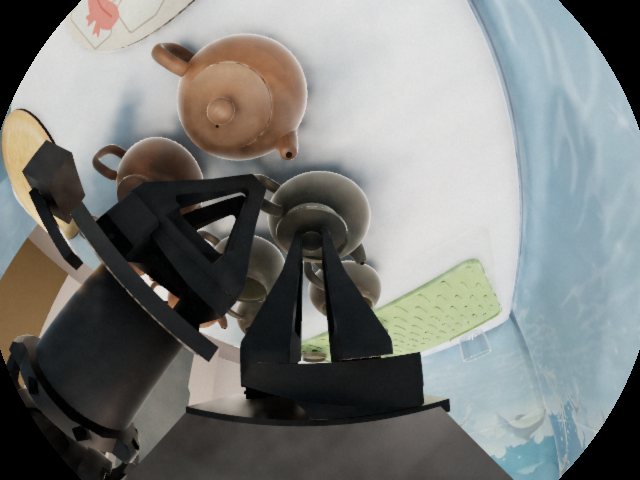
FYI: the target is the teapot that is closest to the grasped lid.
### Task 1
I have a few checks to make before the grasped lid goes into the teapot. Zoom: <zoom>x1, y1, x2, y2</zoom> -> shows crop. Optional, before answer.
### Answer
<zoom>210, 100, 390, 280</zoom>
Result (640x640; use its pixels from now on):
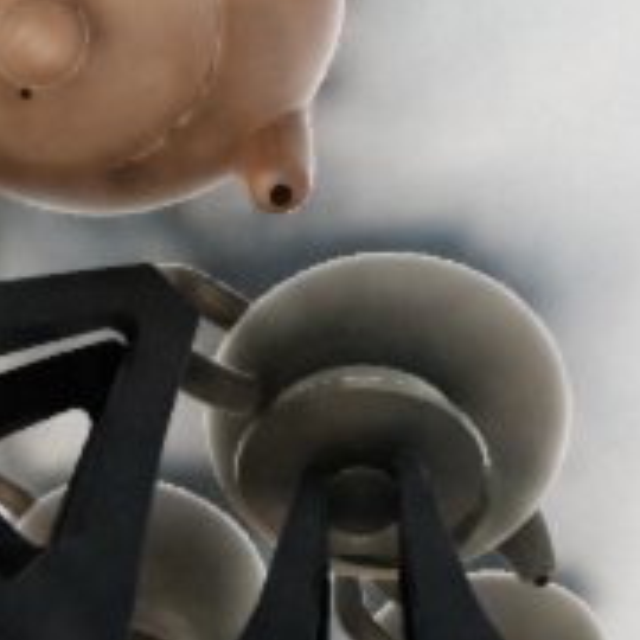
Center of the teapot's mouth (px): [389, 502]
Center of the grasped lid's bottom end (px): [361, 438]
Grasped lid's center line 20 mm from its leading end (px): [361, 523]
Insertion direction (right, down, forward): [-0.03, -0.70, 0.71]
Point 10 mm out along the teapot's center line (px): [390, 539]
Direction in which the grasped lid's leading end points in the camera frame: [-0.03, -0.76, 0.65]
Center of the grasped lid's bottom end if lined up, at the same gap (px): [389, 513]
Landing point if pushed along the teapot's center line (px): [361, 427]
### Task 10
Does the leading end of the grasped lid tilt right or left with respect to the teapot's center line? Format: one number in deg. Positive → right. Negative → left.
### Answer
0
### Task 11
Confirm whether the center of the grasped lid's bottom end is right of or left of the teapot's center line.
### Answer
Left
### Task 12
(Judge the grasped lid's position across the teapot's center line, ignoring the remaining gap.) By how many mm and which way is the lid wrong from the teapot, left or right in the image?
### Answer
5 mm left
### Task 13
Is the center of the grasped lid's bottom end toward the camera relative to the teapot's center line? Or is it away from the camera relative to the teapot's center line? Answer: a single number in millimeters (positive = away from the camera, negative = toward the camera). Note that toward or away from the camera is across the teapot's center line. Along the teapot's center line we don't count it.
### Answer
-20
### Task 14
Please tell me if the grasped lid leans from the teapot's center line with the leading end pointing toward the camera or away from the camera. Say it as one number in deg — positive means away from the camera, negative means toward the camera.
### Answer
-5
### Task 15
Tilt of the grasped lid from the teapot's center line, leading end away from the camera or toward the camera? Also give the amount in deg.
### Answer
Toward, 5 degrees
